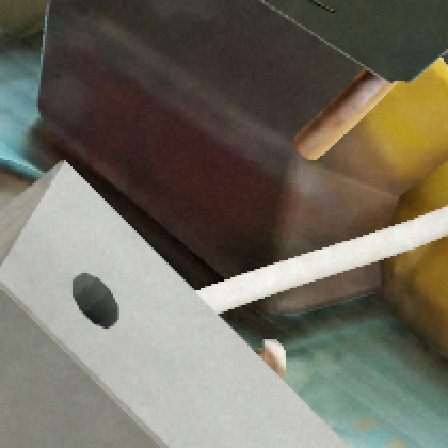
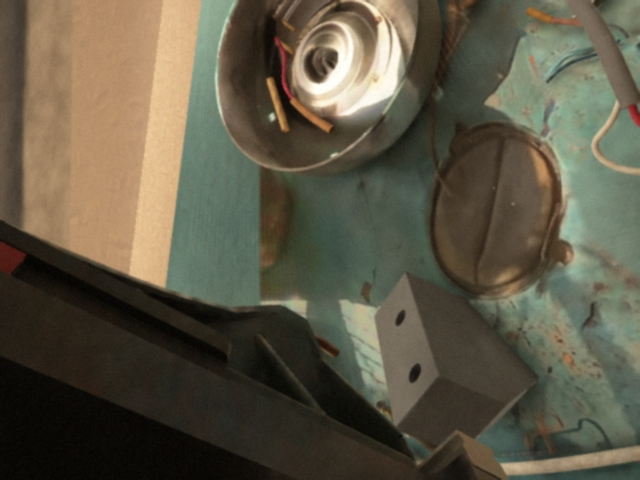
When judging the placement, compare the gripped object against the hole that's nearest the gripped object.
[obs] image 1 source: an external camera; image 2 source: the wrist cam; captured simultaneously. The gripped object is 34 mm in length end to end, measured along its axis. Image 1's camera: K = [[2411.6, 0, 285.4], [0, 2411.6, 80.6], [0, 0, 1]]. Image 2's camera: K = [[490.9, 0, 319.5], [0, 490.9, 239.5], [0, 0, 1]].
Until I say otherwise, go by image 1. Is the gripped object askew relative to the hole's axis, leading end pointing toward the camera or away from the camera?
away

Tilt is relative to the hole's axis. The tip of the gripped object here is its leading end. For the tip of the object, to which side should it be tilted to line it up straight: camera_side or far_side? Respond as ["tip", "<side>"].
["tip", "camera_side"]

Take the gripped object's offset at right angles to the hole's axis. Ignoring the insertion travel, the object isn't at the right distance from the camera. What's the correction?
Bring it closer to the camera.

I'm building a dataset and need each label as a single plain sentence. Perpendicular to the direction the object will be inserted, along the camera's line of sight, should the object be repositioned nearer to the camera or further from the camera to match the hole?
It should be repositioned nearer to the camera.
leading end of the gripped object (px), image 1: (306, 147)
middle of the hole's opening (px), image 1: (95, 300)
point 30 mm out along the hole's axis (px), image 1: (288, 147)
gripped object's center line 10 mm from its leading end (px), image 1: (359, 95)
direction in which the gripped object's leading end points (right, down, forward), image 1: [-0.56, 0.56, 0.62]
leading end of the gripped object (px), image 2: (336, 353)
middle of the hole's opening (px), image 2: (414, 373)
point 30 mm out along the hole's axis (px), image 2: (342, 343)
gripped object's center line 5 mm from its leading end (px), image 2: (326, 347)
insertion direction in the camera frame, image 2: [0.88, 0.41, 0.23]
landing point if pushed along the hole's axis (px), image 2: (403, 380)
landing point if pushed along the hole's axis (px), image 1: (128, 287)
